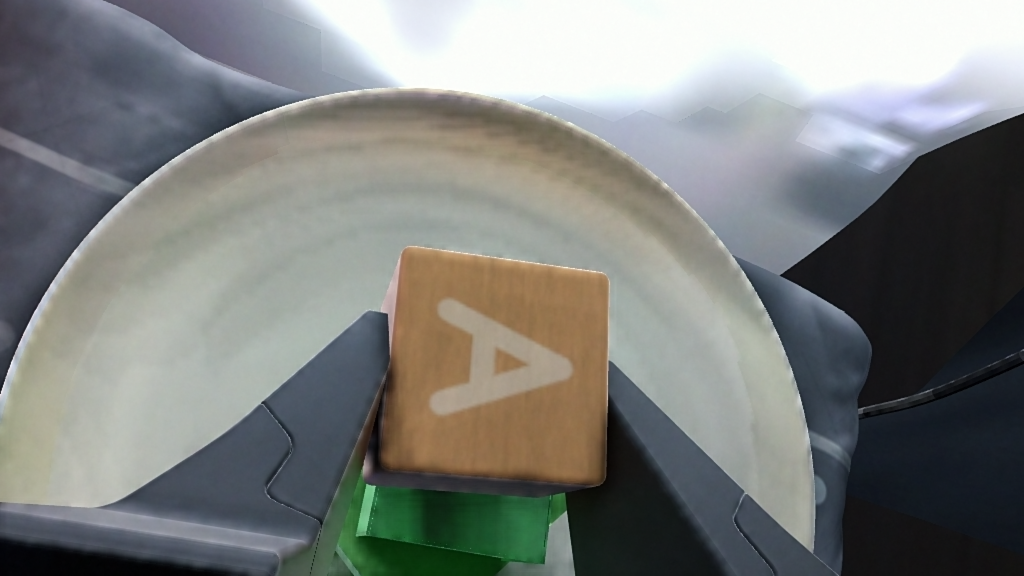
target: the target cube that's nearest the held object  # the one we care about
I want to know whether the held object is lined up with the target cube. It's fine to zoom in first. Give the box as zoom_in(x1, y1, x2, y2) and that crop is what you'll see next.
zoom_in(210, 96, 690, 576)
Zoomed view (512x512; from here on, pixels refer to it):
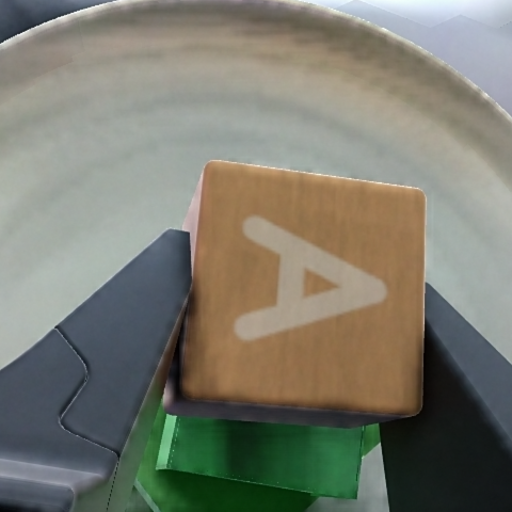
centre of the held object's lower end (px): [268, 324]
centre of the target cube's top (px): [279, 385]
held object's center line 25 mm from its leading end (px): [306, 290]
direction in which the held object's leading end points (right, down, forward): [-0.25, 0.29, 0.92]
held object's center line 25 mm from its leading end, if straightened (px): [305, 291]
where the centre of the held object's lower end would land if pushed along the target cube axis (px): [255, 335]
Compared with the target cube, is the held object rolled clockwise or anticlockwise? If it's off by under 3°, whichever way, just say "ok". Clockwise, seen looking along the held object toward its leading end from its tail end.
anticlockwise
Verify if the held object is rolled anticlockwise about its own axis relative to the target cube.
yes
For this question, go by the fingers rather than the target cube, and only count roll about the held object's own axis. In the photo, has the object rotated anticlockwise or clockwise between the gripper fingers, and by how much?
It has rotated 5° anticlockwise between the fingers.
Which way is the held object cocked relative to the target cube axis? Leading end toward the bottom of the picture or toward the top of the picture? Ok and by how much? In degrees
0°
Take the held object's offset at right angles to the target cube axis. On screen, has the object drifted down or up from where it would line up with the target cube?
Up
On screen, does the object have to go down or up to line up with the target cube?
Down
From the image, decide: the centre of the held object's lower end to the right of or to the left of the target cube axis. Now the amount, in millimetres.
left, 4.2 mm
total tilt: 0°
